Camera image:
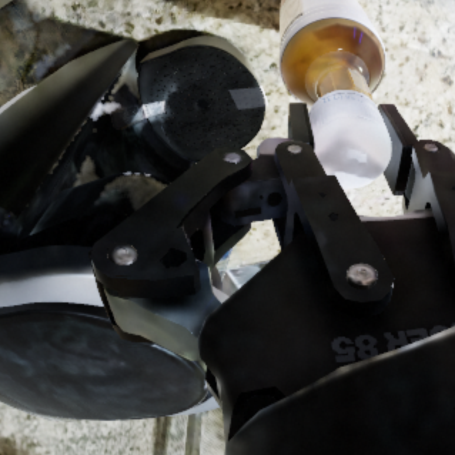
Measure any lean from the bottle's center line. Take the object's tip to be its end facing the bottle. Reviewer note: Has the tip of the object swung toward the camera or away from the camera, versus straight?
The tip has swung 6° away from the camera.
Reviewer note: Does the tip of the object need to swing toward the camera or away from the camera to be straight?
The tip needs to swing 6° toward the camera.
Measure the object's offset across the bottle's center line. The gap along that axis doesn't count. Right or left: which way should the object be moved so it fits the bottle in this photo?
right
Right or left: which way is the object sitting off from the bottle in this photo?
left
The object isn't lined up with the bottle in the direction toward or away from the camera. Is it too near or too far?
Too near
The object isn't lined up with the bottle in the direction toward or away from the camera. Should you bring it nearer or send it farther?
Farther
